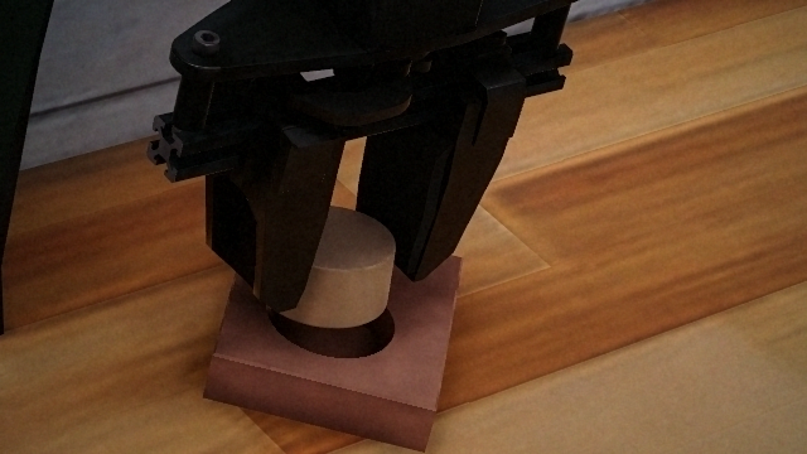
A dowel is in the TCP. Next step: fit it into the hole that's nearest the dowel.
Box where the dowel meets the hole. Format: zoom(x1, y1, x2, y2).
zoom(170, 184, 440, 454)
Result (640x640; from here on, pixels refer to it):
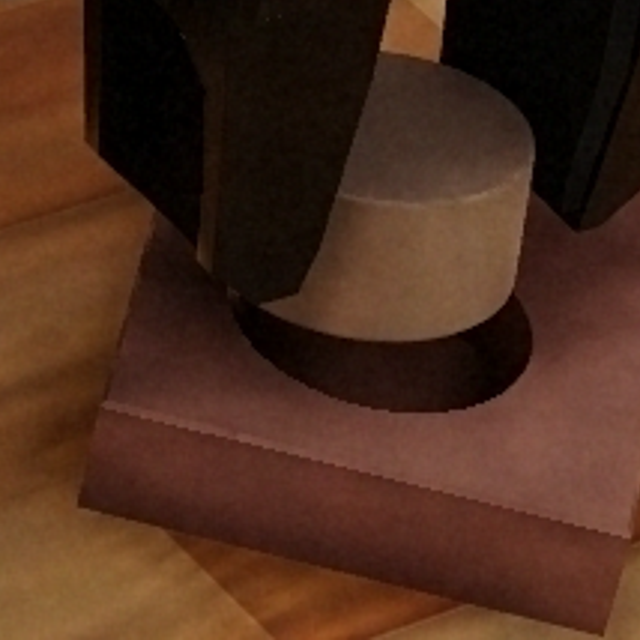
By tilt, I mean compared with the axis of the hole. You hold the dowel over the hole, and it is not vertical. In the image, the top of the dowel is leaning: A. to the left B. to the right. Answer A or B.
A
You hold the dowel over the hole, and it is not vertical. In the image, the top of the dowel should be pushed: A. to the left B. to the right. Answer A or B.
B
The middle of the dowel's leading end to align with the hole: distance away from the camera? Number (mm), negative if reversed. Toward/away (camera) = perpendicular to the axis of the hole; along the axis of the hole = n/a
-1
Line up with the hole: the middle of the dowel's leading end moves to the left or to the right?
right
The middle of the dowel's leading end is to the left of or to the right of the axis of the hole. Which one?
left
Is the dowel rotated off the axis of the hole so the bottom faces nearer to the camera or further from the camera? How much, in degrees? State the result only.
nearer, 5°
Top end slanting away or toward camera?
away
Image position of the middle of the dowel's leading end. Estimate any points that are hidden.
(363, 264)
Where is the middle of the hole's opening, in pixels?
(381, 315)
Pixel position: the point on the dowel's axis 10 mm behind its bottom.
(377, 167)
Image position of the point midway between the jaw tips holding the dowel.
(369, 205)
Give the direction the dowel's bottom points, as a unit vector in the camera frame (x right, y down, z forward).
[-0.14, 0.86, 0.49]
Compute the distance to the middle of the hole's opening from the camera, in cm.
68.7 cm
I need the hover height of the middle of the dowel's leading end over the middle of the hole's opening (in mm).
4 mm
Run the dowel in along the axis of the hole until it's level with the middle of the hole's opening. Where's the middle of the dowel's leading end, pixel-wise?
(354, 299)
